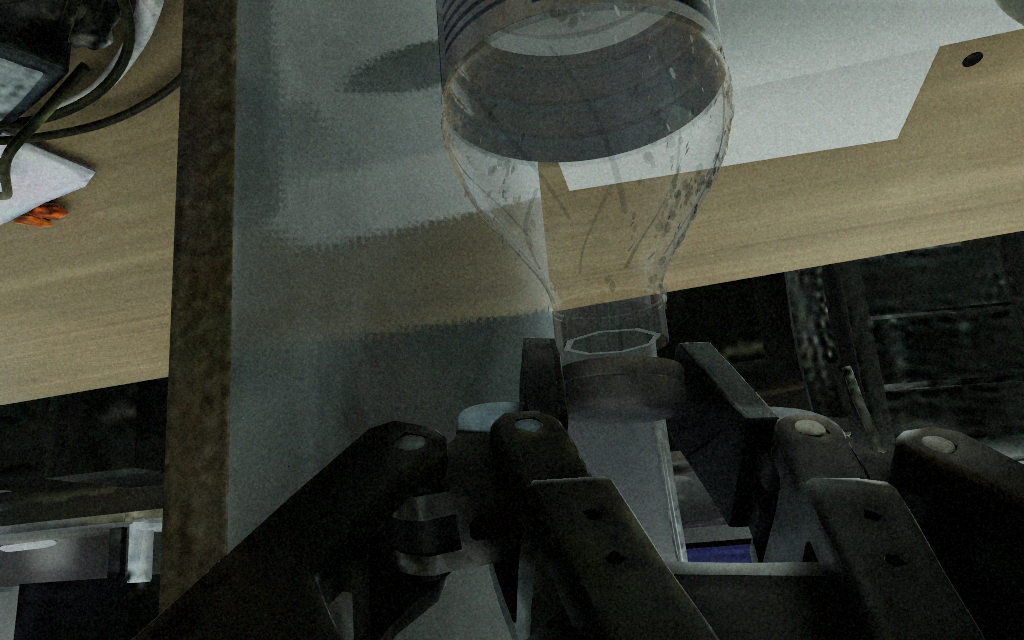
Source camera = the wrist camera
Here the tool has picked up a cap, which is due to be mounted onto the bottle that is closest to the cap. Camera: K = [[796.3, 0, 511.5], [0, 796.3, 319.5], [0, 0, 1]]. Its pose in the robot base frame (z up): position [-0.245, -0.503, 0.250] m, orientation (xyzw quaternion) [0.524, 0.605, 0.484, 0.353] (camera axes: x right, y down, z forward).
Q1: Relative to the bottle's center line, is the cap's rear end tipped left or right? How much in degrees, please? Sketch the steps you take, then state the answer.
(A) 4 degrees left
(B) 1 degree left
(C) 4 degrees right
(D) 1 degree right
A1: Leading end at (618, 370)
10 mm back along its center line: (621, 417)
If it were straight, that would be at (624, 417)
The difference has a component of 3.3 px left
At about 4.93 px/mm, that's 3.3 / 4.93 = 0.7 mm
Its rear end leans asin(0.7 / 10) = 4° that way, so its leading end points right
Answer: A
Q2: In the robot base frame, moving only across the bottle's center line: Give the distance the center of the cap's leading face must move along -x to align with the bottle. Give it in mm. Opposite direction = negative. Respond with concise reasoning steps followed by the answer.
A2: Move right ≈ -0.8 mm, along [-0.35, 0.94, 0.00]
Move to the far side ≈ 2.3 mm, along [0.94, 0.35, 0.00]
x: -0.8 × -0.35 + 2.3 × 0.94 = 2.4 mm
Answer: -2.4
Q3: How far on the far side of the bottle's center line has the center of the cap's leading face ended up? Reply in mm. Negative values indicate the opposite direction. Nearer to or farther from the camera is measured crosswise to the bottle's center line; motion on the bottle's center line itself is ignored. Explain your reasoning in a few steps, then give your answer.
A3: Leading end at (618, 370), bottle at (611, 342)
Gap along the axis ≈ 6.7 mm
Pushed straight on, it lands at (615, 339)
Its miss has a component of 2.7 px to the near side
Scale that way ≈ 1.16 px/mm
Offset = 2.7 / 1.16 = 2.3 mm
Answer: -2.3
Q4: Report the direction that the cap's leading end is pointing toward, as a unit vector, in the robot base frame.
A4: [-0.02, 0.06, -1.00]
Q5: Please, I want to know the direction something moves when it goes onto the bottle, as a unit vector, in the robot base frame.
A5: [0.00, 0.00, -1.00]
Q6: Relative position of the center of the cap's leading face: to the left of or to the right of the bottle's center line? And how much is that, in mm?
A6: Right, 0.8 mm
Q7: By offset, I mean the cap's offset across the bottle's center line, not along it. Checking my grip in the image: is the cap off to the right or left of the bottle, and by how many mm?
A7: Right, 0.8 mm
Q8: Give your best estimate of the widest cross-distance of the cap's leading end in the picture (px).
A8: 128 px
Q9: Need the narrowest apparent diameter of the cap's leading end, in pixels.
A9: 27 px
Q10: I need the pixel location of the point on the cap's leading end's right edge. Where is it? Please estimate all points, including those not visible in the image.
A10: (683, 367)
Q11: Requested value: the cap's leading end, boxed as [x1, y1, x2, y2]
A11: [555, 355, 683, 382]
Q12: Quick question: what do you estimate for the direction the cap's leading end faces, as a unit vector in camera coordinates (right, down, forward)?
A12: [-0.02, -0.96, 0.27]
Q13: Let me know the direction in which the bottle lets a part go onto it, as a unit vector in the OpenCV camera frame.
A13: [-0.08, -0.96, 0.28]
